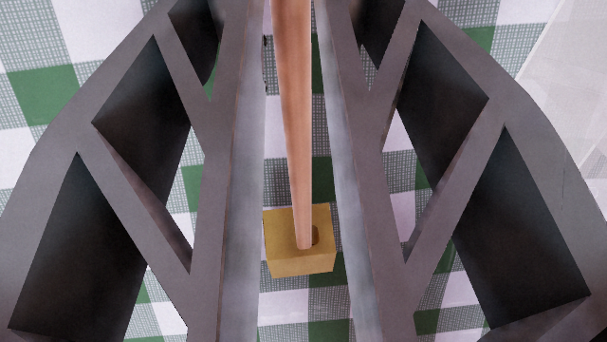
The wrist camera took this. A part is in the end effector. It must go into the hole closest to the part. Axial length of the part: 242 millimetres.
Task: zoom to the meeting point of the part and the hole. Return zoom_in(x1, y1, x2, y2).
zoom_in(250, 180, 350, 280)
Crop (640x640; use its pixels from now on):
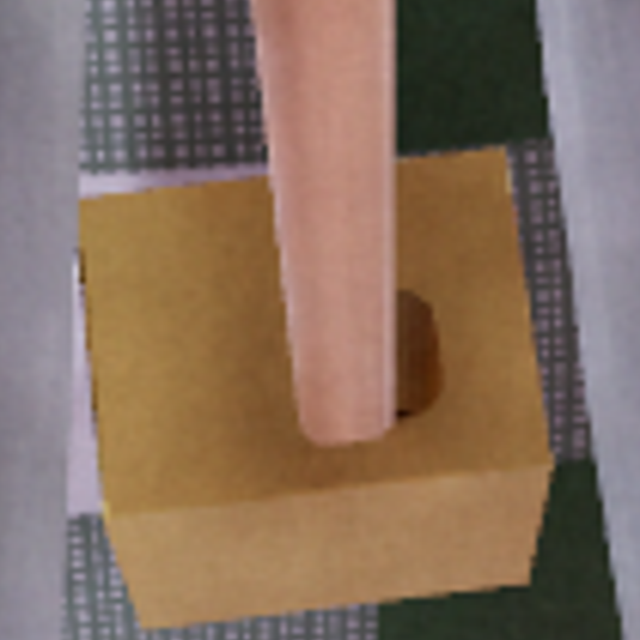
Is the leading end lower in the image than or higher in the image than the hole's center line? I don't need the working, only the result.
Lower
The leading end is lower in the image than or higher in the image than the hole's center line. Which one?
Lower
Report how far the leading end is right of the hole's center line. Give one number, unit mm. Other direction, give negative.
-2
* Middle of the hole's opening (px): (372, 356)
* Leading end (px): (344, 400)
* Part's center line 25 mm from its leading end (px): (337, 291)
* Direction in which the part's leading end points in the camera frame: [0.02, 0.37, 0.93]
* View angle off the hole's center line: 15°
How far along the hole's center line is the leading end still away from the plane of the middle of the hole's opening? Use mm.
Unclear from nearly end-on: roughly 0 to 22 mm. A side view would help.
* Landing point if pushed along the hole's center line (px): (344, 411)
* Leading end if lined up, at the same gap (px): (372, 344)
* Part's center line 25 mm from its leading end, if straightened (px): (340, 292)
